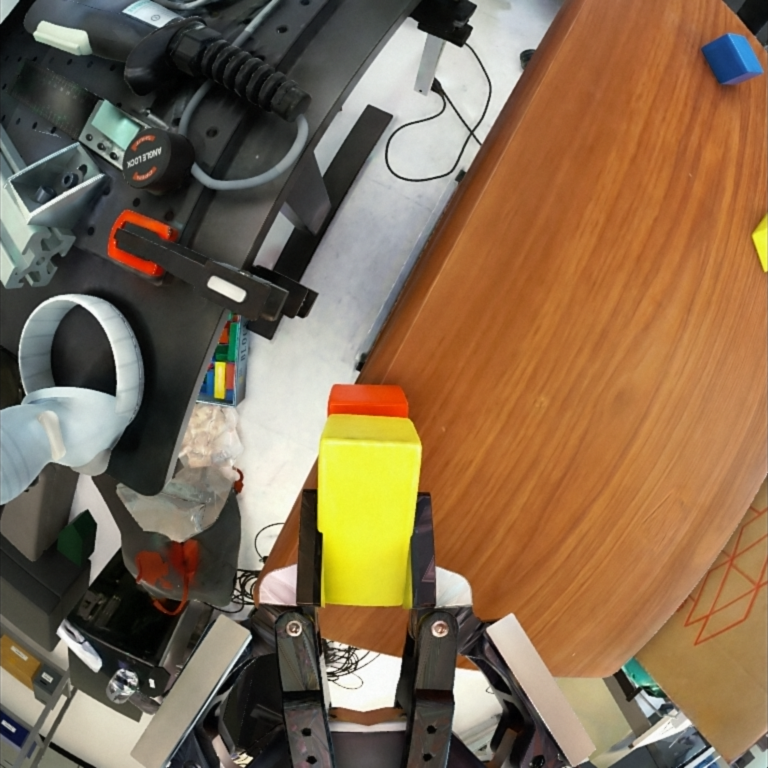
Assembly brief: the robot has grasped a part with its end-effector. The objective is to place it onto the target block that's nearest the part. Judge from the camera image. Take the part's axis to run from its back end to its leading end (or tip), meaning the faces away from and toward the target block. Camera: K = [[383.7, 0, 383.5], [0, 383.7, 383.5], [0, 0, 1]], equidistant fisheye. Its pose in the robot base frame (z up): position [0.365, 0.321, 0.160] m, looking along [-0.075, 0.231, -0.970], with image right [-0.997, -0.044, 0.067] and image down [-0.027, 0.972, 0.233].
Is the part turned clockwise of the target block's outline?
Yes.
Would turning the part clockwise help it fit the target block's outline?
No.
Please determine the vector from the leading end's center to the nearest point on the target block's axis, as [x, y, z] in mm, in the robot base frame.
[-0.1, -3.1, 0.0]
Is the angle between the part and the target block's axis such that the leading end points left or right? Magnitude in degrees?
1° right
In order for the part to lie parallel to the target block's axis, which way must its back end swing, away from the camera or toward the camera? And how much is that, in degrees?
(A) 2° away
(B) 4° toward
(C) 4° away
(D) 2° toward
C
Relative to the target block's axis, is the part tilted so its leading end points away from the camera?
Yes
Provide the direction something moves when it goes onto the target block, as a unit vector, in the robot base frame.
[0.00, 0.00, -1.00]
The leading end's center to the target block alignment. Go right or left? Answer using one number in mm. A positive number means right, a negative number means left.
0.3
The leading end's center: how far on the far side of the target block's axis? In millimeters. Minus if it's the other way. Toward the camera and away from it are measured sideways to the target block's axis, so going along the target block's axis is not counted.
3.1
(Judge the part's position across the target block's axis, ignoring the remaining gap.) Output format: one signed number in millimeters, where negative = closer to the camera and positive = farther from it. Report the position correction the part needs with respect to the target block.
-3.1
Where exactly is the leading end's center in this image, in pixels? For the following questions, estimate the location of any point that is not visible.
(365, 493)
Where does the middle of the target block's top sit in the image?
(365, 478)
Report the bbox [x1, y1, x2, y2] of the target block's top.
[326, 401, 409, 541]
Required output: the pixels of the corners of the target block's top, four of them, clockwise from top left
(326, 401), (409, 403), (399, 541), (327, 540)
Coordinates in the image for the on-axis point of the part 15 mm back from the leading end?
(365, 512)
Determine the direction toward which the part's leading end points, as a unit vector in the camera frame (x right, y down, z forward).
[-0.05, -0.16, 0.98]
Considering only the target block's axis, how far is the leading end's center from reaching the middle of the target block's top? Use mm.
6.1 mm
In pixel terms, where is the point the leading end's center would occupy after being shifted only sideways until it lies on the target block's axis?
(365, 485)
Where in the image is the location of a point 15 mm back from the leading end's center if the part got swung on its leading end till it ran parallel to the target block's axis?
(366, 515)
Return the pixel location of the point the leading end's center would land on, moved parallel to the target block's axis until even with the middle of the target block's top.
(365, 485)
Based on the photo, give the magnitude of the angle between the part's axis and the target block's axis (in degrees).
4
